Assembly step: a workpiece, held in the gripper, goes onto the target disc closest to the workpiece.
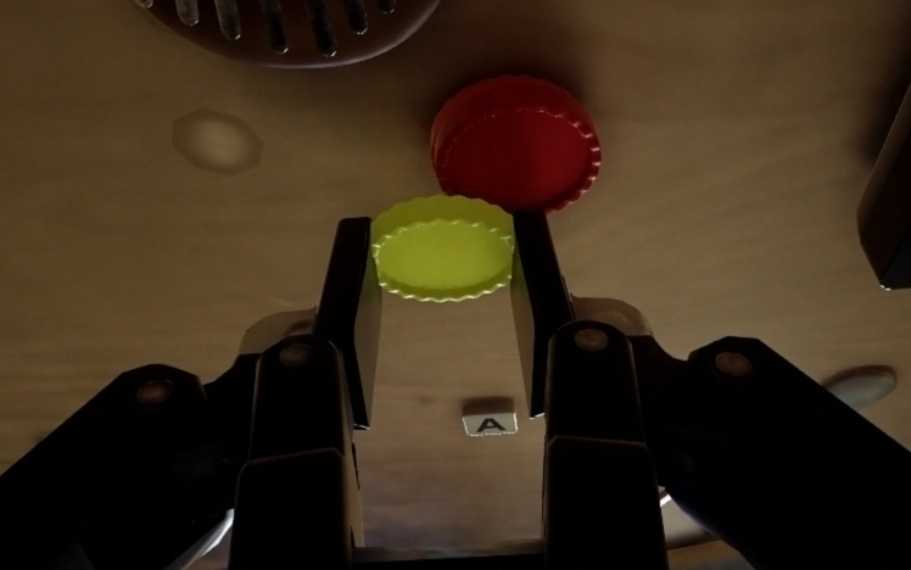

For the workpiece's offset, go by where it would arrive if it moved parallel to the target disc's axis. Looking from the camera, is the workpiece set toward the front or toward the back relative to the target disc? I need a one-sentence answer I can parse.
It is set toward the back.
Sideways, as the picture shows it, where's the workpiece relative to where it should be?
Too far left
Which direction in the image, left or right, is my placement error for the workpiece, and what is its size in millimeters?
Left, 15.4 mm
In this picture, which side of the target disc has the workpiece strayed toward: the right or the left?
It has strayed toward the left.
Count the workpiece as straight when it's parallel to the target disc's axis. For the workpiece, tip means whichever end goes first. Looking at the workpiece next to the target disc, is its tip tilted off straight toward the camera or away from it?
Its tip is tilted off toward the camera.
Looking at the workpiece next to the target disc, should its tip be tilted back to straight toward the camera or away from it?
Its tip should be tilted back away from the camera.
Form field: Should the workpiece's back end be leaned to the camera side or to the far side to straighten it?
The back end should be leaned 6° to the camera side.
